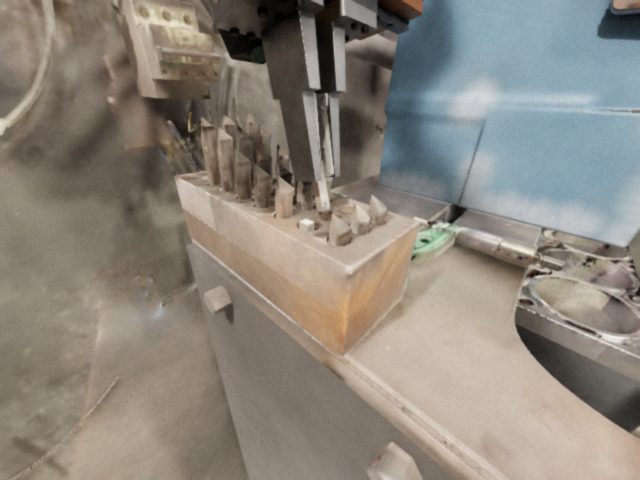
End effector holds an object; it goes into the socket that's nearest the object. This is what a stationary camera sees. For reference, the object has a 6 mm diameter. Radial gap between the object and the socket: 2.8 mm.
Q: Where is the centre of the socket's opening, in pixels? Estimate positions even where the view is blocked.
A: [329, 216]
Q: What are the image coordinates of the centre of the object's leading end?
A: [324, 210]
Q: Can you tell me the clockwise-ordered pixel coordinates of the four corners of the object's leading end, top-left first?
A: [317, 211], [325, 208], [331, 209], [323, 212]
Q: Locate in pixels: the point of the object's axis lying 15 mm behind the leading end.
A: [319, 183]
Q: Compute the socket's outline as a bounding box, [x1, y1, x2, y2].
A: [319, 212, 340, 220]
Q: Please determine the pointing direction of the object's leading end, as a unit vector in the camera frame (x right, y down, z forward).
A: [0.18, 0.94, 0.28]
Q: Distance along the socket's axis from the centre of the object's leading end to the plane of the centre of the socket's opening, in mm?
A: 3.6 mm
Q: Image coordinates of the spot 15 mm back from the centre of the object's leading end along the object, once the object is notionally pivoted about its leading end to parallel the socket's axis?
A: [325, 184]
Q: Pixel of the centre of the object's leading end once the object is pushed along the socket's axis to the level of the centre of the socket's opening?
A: [324, 216]
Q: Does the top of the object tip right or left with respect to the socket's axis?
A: Left
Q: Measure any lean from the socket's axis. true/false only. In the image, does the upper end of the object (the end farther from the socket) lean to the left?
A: true
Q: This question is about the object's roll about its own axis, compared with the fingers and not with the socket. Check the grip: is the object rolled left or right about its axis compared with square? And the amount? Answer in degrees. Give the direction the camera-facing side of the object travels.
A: Unclear from this view: probably between 48° left and 4° left. I'd look again from closer, or from another side.
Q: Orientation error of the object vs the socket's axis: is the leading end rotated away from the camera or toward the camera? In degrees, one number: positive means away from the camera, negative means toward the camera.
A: -12
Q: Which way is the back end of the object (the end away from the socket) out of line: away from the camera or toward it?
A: Away from the camera
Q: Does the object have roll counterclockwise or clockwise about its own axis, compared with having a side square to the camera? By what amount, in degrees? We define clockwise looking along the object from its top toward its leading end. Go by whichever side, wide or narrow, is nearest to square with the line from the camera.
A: Unclear from this view: probably between 18° counterclockwise and 62° counterclockwise. A closer look or another angle would help.
